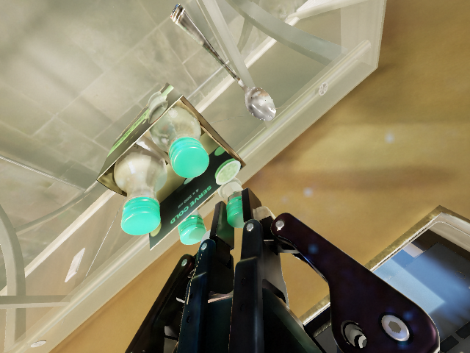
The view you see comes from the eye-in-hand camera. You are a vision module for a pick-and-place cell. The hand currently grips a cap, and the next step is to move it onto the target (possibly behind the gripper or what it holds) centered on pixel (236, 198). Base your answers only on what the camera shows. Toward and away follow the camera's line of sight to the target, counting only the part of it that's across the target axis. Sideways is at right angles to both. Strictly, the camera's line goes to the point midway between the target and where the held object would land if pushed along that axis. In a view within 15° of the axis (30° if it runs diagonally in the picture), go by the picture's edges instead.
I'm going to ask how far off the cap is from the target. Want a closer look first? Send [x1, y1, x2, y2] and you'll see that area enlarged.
[190, 150, 290, 250]
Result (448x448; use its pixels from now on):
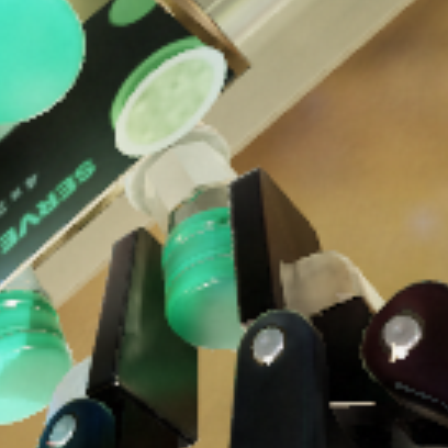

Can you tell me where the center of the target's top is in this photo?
(208, 216)

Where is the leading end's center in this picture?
(223, 247)

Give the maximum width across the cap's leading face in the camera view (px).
122 px

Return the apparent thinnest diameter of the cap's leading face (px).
78 px

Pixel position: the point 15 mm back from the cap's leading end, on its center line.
(230, 308)

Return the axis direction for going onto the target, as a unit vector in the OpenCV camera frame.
[-0.43, -0.54, 0.72]

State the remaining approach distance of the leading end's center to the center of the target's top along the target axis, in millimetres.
7 mm

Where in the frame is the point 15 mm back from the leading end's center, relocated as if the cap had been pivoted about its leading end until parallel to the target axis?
(258, 299)

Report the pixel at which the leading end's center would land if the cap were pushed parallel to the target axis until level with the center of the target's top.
(208, 225)

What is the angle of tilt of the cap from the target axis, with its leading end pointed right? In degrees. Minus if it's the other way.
20.5

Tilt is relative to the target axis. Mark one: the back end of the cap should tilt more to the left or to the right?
right

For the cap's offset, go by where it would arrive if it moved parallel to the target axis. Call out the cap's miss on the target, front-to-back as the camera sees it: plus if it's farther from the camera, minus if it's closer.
+2 mm

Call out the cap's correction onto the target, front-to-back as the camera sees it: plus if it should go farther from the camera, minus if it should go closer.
-2 mm

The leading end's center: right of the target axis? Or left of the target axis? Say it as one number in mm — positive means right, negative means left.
-1
